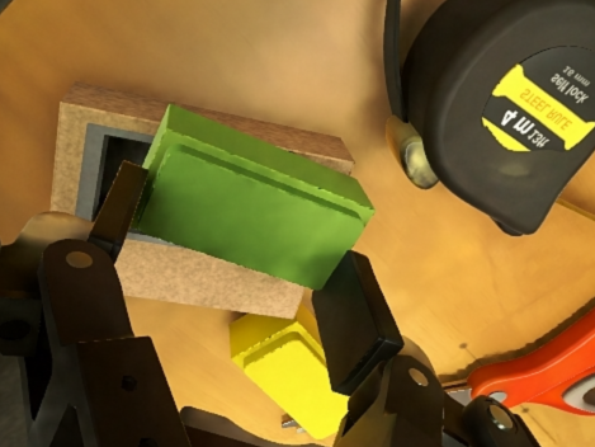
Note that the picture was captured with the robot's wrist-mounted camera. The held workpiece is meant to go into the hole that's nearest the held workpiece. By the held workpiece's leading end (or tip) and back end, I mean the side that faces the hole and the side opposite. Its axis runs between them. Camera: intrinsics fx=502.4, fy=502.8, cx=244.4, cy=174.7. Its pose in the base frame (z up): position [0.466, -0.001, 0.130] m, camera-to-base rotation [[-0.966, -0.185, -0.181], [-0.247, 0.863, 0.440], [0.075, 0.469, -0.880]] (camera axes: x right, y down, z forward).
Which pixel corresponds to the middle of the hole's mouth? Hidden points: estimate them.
(200, 200)
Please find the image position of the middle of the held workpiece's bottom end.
(245, 185)
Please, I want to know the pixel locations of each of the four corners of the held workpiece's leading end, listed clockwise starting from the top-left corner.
(168, 102), (357, 179), (310, 254), (131, 191)
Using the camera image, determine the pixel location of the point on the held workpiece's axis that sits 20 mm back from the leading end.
(251, 219)
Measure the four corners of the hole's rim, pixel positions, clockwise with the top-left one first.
(103, 133), (311, 174), (282, 257), (90, 226)
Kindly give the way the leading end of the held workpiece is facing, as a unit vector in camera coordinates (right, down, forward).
[-0.08, -0.46, 0.89]
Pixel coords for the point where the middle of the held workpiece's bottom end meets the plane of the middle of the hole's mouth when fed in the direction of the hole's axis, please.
(245, 180)
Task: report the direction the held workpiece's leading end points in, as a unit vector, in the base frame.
[0.00, 0.02, -1.00]
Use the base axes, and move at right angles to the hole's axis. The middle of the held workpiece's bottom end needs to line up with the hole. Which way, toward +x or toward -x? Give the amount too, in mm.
+x, 12 mm
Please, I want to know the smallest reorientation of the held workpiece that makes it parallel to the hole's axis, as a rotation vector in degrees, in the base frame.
[-1, 0, 0]
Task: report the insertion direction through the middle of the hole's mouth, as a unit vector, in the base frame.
[0.00, 0.00, -1.00]
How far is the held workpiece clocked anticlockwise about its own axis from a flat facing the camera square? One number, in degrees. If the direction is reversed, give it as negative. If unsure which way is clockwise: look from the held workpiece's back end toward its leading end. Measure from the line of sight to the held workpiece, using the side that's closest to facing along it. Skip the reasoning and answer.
-33
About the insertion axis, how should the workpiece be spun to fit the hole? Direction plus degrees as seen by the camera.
CCW 11°
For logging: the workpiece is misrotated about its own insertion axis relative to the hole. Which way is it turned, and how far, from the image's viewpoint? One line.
clockwise 11 degrees
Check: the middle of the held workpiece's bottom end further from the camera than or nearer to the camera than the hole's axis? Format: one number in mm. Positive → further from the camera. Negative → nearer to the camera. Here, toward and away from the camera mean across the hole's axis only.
-6
